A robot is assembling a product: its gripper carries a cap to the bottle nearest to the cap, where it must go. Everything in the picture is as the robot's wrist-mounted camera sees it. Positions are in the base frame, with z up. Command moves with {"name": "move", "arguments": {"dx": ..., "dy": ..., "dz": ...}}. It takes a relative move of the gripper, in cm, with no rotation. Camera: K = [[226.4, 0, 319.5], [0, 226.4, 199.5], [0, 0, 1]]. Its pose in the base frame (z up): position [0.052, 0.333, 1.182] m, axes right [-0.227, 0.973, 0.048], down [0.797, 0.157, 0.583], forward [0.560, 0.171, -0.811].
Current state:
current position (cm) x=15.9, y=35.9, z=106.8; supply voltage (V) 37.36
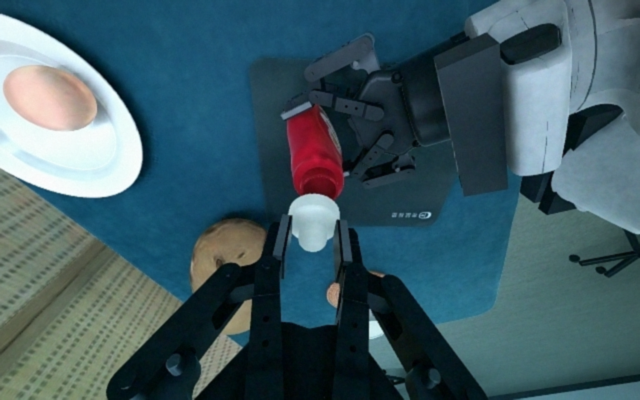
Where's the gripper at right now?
x=15.9, y=35.9, z=106.8
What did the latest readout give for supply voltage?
37.36 V
